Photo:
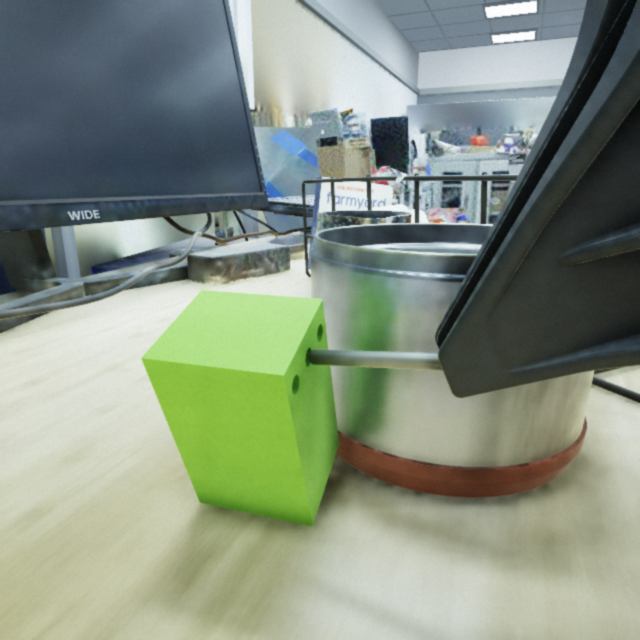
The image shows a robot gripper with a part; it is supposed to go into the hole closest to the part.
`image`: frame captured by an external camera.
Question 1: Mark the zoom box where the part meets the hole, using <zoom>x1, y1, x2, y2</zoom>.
<zoom>290, 270, 420, 400</zoom>
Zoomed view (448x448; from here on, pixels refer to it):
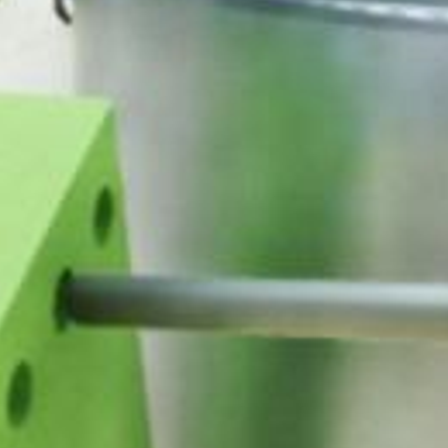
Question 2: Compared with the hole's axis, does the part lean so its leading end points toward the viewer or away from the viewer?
away
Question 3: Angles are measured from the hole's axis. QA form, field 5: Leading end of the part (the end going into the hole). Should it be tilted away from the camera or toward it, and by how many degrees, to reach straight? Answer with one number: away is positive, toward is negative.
-13.1°
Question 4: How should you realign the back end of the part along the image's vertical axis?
Tilt it down
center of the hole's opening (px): [64, 300]
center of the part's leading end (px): [71, 299]
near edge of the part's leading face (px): [57, 298]
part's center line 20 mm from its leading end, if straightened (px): [313, 326]
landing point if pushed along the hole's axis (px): [62, 299]
